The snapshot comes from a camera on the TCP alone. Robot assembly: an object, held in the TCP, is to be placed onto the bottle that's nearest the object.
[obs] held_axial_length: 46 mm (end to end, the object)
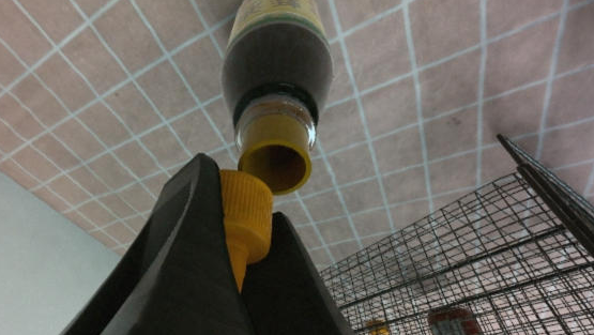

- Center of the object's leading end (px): (229, 198)
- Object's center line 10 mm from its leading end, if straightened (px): (226, 219)
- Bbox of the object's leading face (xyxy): [186, 168, 273, 222]
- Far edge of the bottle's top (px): (269, 195)
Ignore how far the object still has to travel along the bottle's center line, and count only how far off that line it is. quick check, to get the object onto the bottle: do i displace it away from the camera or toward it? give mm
toward the camera, 9 mm
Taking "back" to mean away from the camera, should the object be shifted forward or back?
forward
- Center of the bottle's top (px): (273, 170)
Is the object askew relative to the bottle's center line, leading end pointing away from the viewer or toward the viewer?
Toward
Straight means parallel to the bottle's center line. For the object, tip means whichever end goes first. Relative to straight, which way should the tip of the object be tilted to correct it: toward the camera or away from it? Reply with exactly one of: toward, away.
away
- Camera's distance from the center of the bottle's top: 10.3 cm
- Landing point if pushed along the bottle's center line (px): (231, 186)
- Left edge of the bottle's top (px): (237, 167)
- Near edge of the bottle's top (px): (278, 139)
